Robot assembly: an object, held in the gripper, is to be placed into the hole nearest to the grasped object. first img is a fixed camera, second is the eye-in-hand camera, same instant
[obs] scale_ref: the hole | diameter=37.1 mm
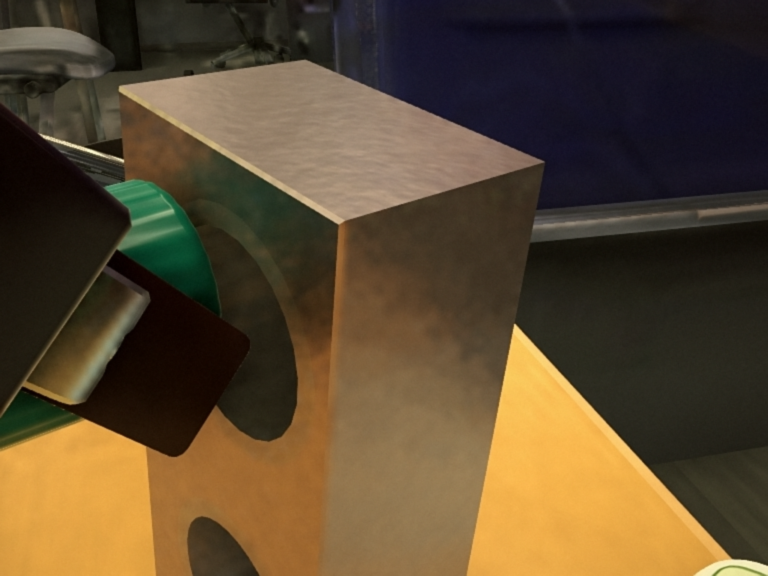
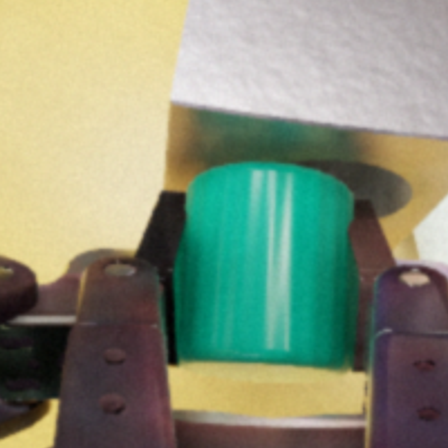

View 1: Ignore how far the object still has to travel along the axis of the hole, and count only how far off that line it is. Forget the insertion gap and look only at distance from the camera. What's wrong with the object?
Too far from the camera.

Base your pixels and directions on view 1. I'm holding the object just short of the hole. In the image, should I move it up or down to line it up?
down
